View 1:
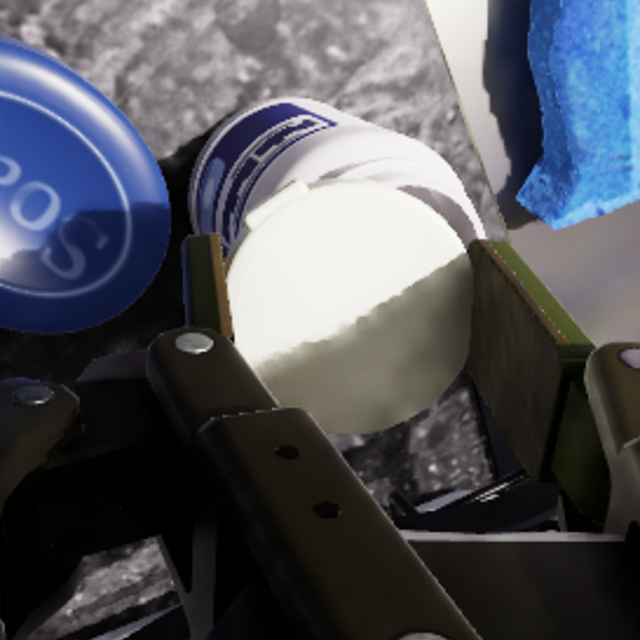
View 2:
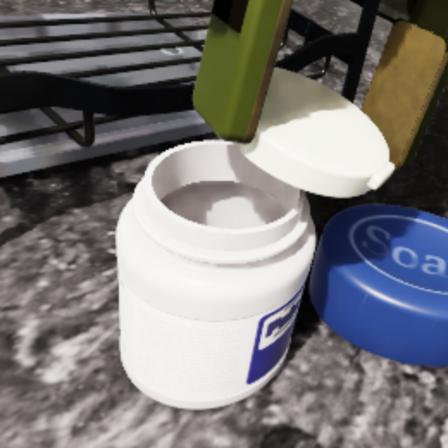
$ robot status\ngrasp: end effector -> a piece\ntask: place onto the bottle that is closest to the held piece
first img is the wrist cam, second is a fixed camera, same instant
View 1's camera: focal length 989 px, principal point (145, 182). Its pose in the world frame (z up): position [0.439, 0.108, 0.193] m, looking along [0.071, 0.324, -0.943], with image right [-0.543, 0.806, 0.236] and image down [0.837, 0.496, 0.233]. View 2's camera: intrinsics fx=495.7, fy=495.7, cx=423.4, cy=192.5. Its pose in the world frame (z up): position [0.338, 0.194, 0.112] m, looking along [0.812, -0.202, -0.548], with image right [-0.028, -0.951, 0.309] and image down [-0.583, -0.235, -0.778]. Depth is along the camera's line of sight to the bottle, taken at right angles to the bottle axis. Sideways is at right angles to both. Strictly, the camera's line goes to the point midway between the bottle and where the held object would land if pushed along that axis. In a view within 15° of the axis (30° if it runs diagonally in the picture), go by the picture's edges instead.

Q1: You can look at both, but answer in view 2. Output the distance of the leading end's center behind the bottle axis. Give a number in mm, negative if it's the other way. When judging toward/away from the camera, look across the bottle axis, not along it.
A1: 7
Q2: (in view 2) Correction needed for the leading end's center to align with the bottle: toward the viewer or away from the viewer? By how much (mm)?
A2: 7 mm toward
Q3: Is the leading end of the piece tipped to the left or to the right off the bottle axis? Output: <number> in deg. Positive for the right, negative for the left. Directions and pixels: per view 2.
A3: -15
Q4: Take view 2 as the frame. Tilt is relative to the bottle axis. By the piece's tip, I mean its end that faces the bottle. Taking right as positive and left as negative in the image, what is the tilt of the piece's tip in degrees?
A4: -15°
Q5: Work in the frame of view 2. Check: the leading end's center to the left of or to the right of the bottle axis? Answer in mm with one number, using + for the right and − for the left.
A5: 15
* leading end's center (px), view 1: (341, 300)
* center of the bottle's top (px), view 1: (399, 273)
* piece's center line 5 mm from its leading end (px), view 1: (346, 308)
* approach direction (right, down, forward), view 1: [-0.24, -0.23, 0.94]
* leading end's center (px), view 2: (302, 139)
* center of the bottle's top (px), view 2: (230, 182)
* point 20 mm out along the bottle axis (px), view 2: (238, 111)
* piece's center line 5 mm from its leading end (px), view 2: (310, 124)
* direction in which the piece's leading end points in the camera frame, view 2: [-0.53, 0.73, 0.44]
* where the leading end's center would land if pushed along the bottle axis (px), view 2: (295, 175)
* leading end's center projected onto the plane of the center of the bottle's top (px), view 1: (315, 279)
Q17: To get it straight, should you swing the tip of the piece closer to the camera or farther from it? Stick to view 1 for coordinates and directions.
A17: closer
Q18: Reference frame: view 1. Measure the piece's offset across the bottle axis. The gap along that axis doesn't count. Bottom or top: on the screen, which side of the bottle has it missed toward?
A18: bottom
